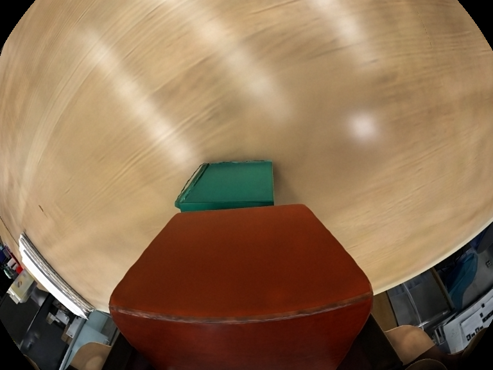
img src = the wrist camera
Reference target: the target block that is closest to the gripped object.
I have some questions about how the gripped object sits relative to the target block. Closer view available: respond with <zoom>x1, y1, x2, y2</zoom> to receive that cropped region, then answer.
<zoom>90, 110, 350, 370</zoom>
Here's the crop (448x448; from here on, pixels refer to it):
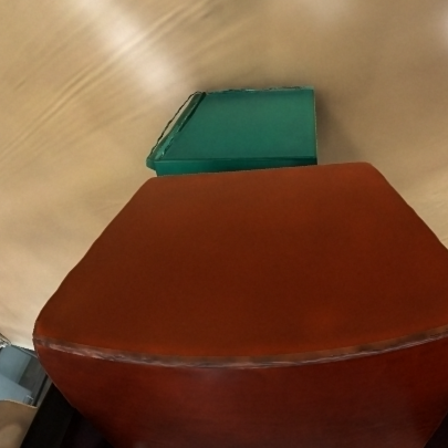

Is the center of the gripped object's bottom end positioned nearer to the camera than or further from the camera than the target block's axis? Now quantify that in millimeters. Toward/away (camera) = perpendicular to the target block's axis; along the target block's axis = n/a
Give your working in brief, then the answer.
Leading end at (266, 260), target block at (238, 222)
Gap along the axis ≈ 14.8 mm
Pushed straight on, it lands at (271, 220)
Its miss has a component of 8.4 px nearer to the camera
Scale that way ≈ 2.46 px/mm
Offset = 8.4 / 2.46 = 3.4 mm
Final answer: 3.4 mm nearer

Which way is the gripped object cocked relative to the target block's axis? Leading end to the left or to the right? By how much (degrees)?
4° left

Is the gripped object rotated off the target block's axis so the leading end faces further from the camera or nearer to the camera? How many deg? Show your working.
If it were straight, the gripped object would be seen about 51° from end-on
It's seen about 36° from end-on
Its back end leans 51 - 36 = 15° nearer to the camera, so its leading end points further from the camera
Final answer: 15° further

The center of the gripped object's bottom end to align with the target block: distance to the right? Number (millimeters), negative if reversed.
-9.1

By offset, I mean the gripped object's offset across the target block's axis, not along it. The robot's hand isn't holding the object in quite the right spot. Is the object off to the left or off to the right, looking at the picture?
It's off to the right.
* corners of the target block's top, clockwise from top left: (145, 159), (318, 156), (318, 270), (184, 266)
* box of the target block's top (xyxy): [145, 156, 318, 270]
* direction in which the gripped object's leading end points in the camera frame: [-0.02, -0.24, 0.97]
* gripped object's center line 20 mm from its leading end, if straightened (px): (256, 330)
